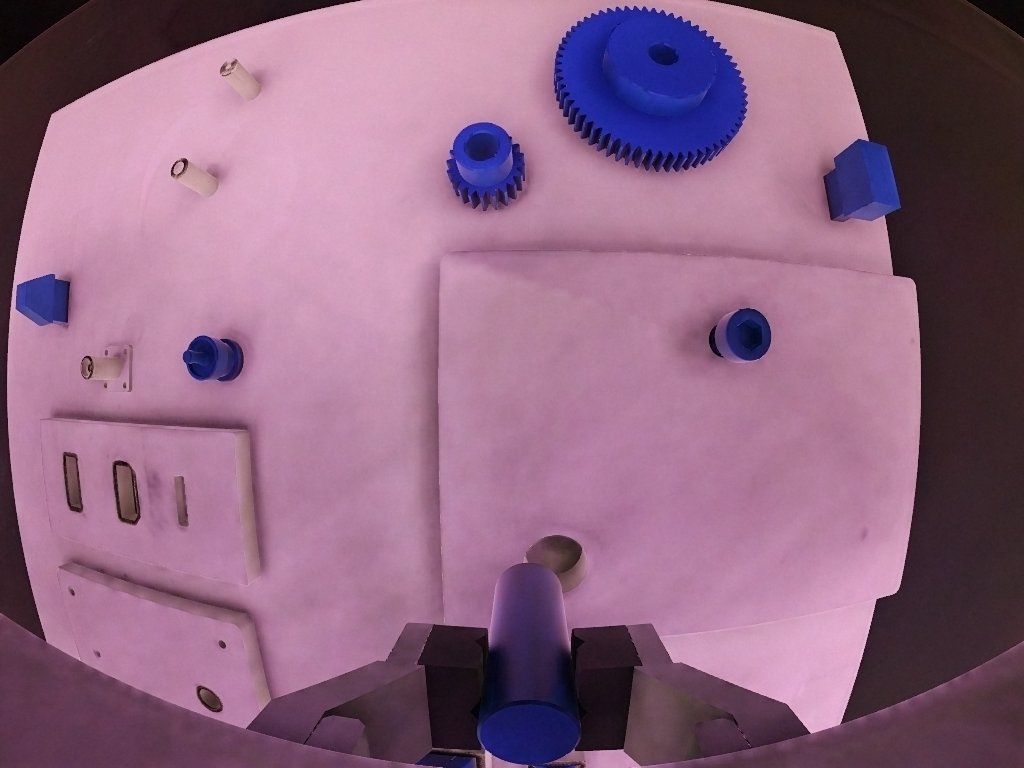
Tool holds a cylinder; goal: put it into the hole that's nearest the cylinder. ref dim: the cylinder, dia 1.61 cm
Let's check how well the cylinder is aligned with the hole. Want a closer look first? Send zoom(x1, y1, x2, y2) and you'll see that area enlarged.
zoom(370, 468, 670, 768)
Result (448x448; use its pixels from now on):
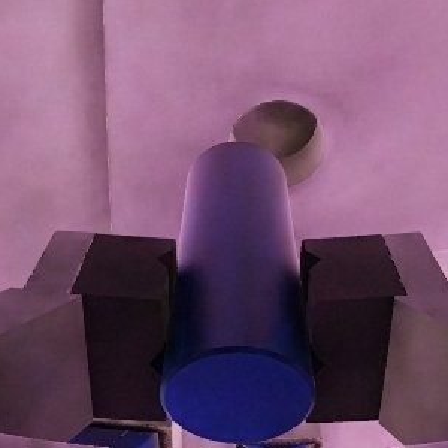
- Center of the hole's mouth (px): (277, 145)
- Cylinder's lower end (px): (236, 183)
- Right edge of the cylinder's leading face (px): (286, 179)
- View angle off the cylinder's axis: 29°
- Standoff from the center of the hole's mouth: 10.7 mm
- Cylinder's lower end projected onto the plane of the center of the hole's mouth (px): (236, 158)
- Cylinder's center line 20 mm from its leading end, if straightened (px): (236, 241)
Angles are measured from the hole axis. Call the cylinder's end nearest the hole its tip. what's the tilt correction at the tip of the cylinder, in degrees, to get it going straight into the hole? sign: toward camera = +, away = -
-5°
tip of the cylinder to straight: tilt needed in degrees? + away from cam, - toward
+5°
